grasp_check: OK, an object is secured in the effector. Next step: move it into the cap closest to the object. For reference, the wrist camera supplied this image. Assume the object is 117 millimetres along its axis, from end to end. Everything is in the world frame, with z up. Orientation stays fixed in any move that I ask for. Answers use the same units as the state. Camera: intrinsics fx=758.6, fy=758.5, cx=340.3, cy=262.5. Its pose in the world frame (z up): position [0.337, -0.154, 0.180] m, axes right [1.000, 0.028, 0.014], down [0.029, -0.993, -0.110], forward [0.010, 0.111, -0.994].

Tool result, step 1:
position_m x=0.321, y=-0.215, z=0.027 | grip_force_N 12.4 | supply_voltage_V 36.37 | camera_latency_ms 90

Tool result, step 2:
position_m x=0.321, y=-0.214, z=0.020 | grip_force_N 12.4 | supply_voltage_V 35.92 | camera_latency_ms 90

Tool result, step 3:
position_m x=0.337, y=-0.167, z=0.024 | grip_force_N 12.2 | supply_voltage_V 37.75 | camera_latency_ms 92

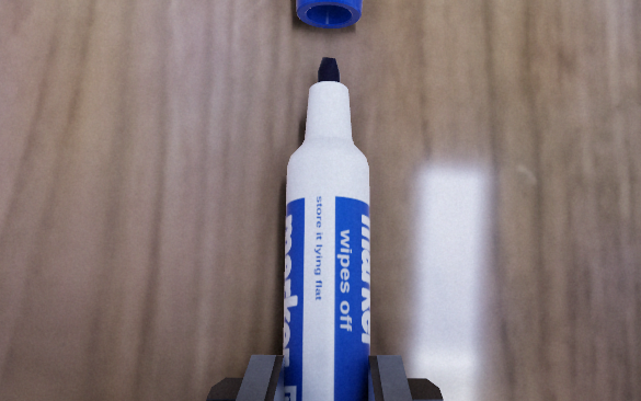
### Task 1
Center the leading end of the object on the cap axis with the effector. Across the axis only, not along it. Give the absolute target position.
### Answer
x=0.337, y=-0.167, z=0.019
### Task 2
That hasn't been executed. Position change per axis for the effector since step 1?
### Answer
x=0.016, y=0.048, z=-0.003
